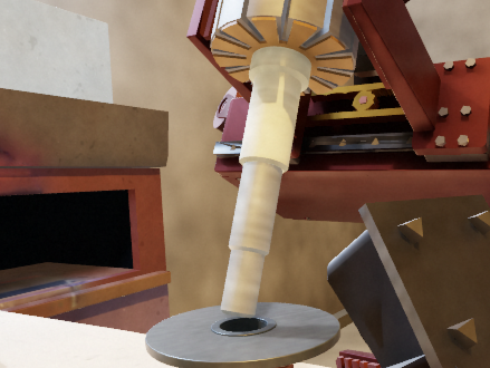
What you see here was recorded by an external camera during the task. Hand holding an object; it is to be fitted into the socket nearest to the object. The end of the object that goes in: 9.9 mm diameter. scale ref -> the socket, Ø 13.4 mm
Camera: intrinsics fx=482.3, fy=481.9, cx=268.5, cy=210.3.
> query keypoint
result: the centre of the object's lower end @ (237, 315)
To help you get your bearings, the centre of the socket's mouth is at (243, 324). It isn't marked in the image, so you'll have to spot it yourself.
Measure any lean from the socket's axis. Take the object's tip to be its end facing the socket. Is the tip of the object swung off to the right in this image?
No.
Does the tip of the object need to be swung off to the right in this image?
Yes.
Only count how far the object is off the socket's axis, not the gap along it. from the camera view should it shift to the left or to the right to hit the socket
to the right
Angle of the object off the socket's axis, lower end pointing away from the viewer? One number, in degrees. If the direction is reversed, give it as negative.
-14
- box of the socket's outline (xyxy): [220, 317, 267, 331]
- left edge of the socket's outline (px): (219, 326)
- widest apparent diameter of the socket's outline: 47 px
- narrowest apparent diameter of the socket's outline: 14 px
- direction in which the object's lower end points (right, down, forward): [-0.16, 0.97, -0.20]
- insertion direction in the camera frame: [0.05, 1.00, 0.06]
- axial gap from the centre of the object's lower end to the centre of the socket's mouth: 0.3 cm
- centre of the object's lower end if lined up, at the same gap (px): (243, 312)
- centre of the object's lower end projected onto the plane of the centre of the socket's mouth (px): (237, 327)
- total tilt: 19°
